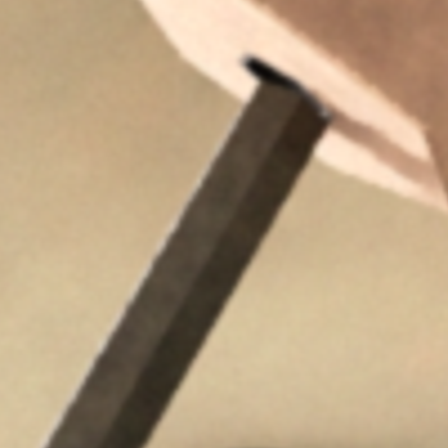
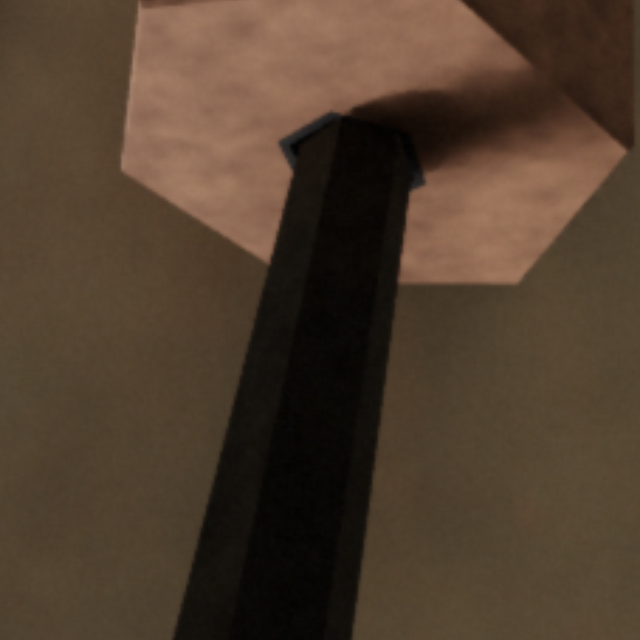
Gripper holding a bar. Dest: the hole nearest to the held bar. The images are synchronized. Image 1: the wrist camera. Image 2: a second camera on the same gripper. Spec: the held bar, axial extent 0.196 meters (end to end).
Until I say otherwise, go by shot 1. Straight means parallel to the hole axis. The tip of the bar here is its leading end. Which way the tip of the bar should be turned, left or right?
It should be turned to the right.
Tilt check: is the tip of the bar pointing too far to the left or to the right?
left
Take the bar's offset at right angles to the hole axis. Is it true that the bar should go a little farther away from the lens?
Yes
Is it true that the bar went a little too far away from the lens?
No
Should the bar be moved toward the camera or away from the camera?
away from the camera
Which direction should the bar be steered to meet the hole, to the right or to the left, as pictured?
It should be steered to the left.
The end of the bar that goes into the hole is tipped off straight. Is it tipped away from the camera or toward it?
away
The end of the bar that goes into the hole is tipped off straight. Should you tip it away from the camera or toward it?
toward
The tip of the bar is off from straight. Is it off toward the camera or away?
away
